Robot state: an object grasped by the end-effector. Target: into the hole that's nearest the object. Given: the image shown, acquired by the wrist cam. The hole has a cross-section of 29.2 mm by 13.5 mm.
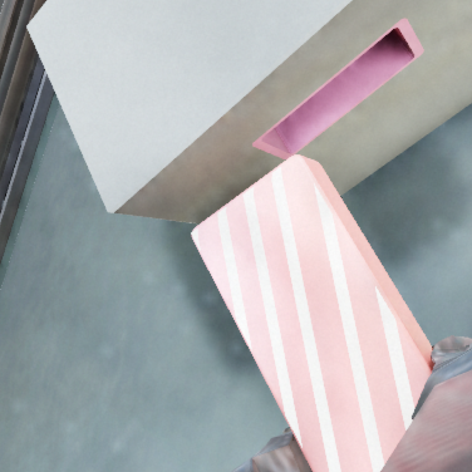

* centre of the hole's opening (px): [337, 98]
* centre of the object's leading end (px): [251, 195]
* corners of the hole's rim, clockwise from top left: [259, 140], [397, 25], [415, 56], [291, 154]
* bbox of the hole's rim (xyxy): [259, 25, 415, 154]
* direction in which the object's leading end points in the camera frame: [-0.47, -0.85, 0.23]
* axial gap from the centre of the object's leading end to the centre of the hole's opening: 8.4 mm
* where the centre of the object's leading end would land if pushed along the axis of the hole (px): [230, 157]
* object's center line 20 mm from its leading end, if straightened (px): [306, 293]

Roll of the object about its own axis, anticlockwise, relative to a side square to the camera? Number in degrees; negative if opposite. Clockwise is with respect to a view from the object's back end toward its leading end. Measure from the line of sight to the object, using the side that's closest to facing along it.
21

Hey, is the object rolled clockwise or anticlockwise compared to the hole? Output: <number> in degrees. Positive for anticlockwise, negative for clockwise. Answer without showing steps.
-1

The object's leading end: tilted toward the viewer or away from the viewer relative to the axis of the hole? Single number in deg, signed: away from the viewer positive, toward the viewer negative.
-5

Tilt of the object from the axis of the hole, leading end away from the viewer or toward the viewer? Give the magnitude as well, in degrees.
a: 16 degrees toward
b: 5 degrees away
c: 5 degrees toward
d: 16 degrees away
c
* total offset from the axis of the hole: 22.1 mm
